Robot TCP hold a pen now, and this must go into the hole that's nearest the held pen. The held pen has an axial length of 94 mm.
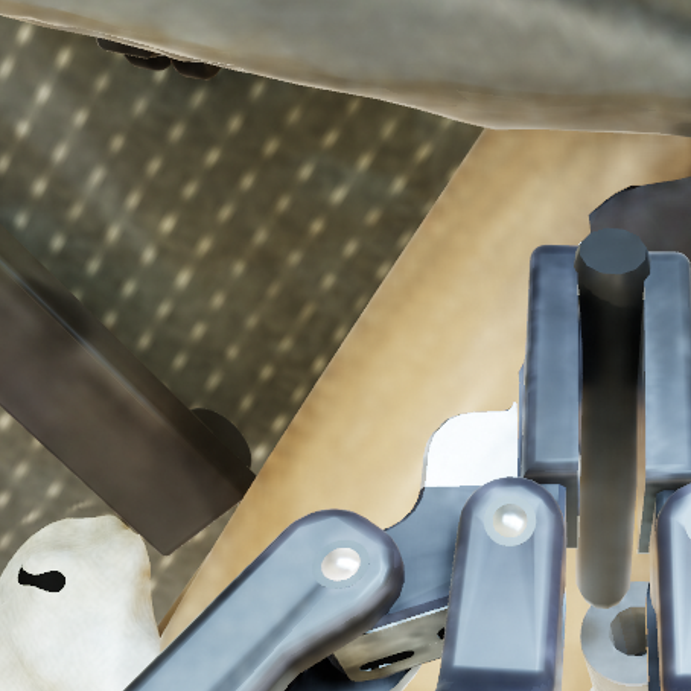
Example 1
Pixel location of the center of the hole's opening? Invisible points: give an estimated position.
x=636, y=630

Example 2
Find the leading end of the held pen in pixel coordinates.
x=603, y=589

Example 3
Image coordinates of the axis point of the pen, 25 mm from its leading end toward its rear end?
x=605, y=523

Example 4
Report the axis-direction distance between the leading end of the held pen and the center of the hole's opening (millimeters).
18.3

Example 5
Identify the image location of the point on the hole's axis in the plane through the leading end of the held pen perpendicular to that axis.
x=627, y=587

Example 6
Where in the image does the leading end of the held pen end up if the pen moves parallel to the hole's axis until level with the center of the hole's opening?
x=613, y=632

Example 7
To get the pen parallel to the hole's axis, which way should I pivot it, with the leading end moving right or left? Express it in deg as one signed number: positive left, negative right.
-7.5

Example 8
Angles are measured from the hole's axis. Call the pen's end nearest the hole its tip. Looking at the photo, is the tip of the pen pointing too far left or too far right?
It's pointing too far left.

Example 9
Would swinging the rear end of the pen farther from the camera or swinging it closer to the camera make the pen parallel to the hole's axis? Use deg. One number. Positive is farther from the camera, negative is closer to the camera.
+3.3

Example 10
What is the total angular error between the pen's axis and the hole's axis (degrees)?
8.2
